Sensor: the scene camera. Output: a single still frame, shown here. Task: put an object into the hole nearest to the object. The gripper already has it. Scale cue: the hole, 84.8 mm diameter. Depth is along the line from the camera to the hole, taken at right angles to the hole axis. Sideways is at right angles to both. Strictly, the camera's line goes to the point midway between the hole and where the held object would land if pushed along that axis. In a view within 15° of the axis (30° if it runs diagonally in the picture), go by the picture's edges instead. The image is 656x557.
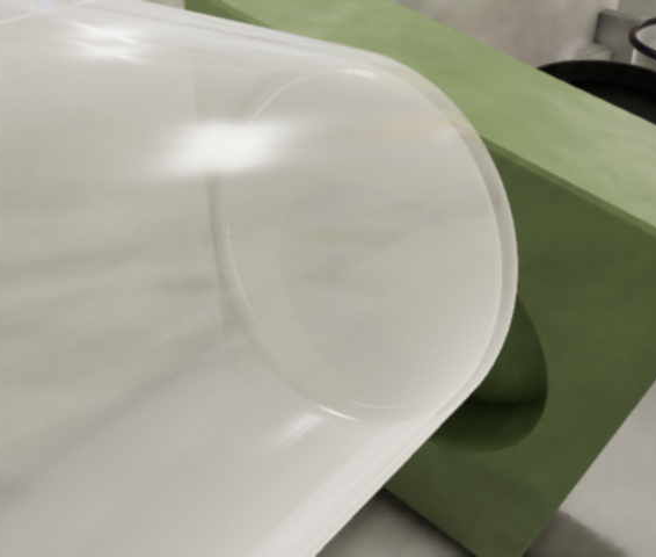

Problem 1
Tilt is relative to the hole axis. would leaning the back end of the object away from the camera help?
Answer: yes

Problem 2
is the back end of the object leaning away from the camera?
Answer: no

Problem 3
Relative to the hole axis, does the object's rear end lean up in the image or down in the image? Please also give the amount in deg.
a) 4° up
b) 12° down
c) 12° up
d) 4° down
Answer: c

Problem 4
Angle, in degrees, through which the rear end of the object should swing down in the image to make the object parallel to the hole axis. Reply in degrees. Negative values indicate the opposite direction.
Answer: 12

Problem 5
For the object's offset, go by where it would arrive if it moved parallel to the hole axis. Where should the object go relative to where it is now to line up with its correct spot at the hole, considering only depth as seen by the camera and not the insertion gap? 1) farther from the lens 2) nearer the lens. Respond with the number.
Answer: 1

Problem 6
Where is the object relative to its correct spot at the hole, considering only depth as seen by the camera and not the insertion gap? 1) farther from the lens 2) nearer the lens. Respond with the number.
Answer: 2

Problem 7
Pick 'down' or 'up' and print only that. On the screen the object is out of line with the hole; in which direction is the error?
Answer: up

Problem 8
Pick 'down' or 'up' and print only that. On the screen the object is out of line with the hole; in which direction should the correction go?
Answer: down

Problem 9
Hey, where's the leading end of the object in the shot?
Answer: [346, 248]

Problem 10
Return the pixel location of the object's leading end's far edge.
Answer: [251, 331]

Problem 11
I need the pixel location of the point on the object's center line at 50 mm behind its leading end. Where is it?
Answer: [126, 317]

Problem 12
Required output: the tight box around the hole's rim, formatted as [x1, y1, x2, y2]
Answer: [278, 183, 546, 451]

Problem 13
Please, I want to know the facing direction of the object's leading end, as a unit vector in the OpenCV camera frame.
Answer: [0.51, -0.24, 0.83]

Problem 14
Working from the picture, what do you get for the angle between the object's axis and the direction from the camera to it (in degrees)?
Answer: 41°

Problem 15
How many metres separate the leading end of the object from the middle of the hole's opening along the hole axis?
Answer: 0.0150 m

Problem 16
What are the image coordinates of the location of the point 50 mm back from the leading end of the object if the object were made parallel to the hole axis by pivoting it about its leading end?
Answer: [143, 407]

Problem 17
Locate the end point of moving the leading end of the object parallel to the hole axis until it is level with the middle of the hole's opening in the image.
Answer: [388, 215]
